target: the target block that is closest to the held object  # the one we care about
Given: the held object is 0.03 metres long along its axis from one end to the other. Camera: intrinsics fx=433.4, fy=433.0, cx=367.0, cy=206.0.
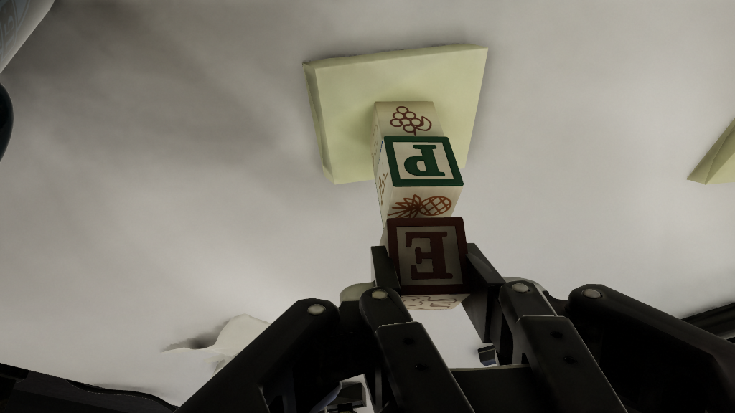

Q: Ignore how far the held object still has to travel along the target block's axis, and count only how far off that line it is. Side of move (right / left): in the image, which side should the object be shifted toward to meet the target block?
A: Right
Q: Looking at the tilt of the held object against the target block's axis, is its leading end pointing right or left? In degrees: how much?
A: 7° right
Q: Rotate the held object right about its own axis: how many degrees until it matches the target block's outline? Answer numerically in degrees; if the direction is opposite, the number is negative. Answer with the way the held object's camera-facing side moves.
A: 3
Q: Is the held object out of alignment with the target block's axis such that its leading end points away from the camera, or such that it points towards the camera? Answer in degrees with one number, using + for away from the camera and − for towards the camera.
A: -14
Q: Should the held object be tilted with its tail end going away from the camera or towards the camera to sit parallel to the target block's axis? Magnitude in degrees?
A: 14° towards
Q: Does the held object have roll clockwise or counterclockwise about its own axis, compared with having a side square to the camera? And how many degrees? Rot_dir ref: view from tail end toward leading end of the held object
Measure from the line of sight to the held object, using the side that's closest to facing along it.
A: 12° clockwise
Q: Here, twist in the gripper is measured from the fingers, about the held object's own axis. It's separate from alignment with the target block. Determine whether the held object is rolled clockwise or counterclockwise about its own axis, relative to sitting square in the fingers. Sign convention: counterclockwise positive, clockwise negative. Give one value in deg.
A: -2
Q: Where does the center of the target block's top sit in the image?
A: [422, 208]
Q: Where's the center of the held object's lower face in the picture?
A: [418, 231]
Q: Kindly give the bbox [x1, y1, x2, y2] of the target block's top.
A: [382, 184, 465, 230]
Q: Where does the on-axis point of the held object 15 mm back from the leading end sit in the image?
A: [421, 266]
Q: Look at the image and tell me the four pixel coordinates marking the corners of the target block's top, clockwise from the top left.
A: [393, 185], [465, 184], [447, 228], [382, 230]
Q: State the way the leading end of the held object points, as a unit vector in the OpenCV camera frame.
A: [-0.04, -0.91, 0.41]
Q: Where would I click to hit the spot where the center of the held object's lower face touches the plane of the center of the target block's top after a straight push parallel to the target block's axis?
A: [413, 210]
